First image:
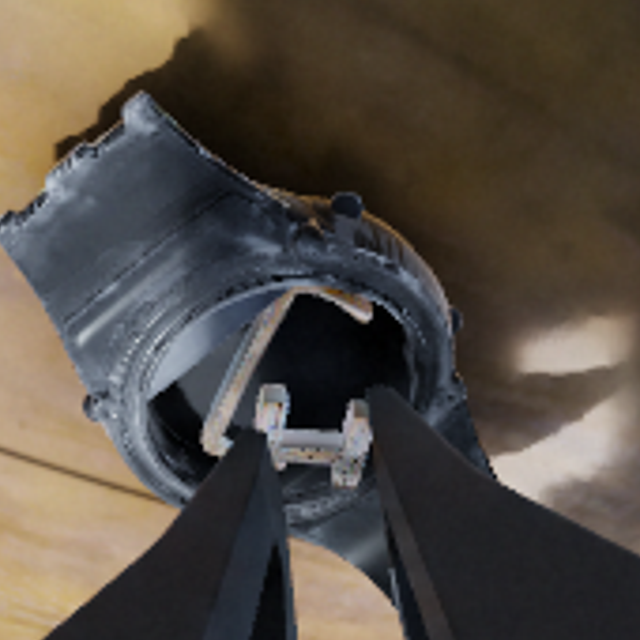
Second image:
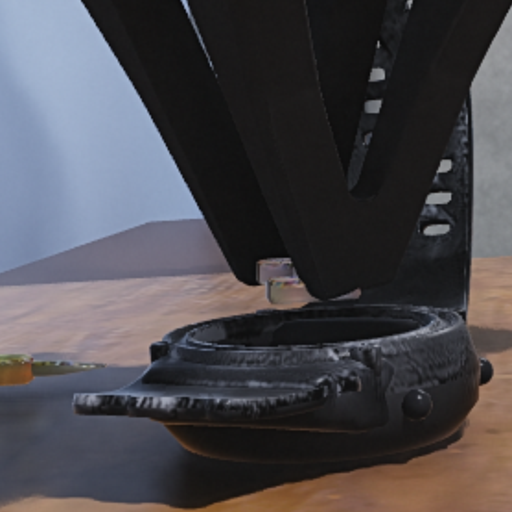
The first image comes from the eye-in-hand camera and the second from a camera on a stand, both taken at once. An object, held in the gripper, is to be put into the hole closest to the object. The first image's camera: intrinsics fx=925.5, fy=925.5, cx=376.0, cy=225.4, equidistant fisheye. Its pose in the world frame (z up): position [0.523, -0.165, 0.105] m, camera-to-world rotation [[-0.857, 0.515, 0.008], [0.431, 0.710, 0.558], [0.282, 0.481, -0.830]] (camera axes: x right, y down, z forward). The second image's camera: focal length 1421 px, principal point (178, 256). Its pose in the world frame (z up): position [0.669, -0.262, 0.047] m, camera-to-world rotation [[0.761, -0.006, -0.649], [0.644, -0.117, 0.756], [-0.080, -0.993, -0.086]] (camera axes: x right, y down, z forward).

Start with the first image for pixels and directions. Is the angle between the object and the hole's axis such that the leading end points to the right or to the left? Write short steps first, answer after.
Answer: Leading end at (310, 429)
10 mm back along its center line: (315, 487)
If it were straight, that would be at (330, 485)
The difference has a component of 14.2 px to the left
At about 8.69 px/mm, that's 14.2 / 8.69 = 1.6 mm
Its tail end leans asin(1.6 / 10) = 9° that way, so its leading end points to the right
Final answer: Right
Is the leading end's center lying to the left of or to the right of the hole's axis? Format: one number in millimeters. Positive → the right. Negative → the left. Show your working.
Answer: Leading end at (310, 429), hole at (288, 405)
Gap along the axis ≈ 5.3 mm
Pushed straight in, it lands at (300, 402)
Its miss has a component of 13.0 px to the right
Scale that way ≈ 7.84 px/mm
Offset = 13.0 / 7.84 = 1.7 mm
Final answer: 1.7
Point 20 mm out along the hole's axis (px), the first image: (325, 518)
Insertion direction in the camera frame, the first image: [-0.28, -0.48, 0.83]
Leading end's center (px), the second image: (302, 290)
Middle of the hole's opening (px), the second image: (311, 326)
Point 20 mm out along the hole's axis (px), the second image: (301, 192)
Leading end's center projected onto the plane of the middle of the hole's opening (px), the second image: (305, 325)
